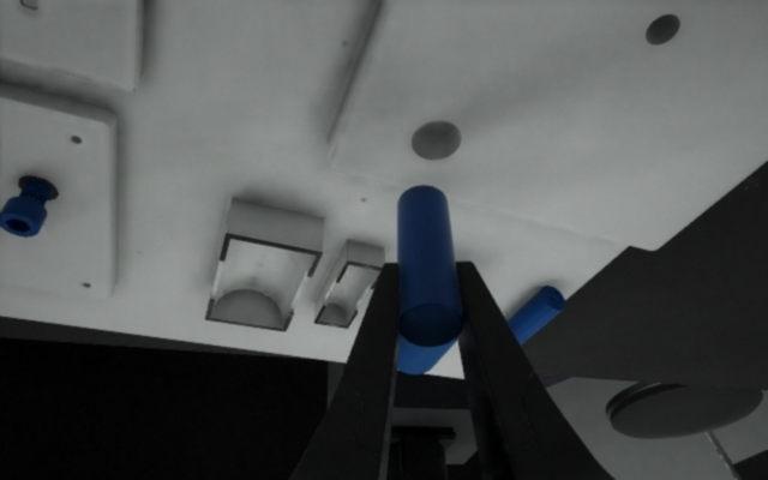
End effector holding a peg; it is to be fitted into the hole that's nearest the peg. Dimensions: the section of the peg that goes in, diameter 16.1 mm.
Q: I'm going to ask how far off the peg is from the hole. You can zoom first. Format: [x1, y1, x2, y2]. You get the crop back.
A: [190, 60, 530, 400]
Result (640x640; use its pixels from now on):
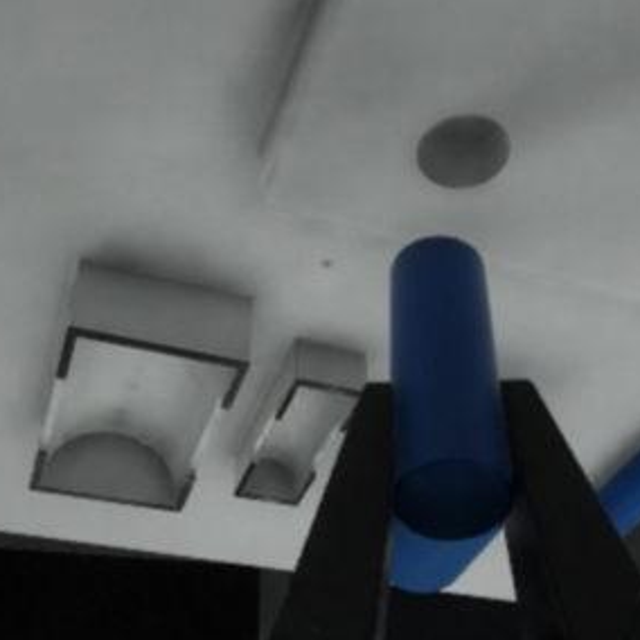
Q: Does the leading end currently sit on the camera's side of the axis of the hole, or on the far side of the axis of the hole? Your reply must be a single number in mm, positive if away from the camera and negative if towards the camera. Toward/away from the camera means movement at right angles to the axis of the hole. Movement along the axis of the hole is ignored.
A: 4
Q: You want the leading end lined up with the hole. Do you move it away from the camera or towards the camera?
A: towards
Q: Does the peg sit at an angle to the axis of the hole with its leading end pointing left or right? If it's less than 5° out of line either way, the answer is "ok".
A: ok
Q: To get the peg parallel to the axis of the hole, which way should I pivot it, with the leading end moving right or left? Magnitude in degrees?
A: left, 1°
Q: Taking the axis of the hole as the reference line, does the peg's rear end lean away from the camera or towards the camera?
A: towards
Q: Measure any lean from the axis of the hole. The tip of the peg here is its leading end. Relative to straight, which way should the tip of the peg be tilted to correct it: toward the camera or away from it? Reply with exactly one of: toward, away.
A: toward
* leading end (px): (437, 273)
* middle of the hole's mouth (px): (463, 153)
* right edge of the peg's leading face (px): (485, 267)
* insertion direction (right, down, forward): [-0.04, -0.77, 0.64]
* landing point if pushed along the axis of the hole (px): (425, 175)
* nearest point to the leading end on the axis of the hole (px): (479, 252)
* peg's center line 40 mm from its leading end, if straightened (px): (462, 479)
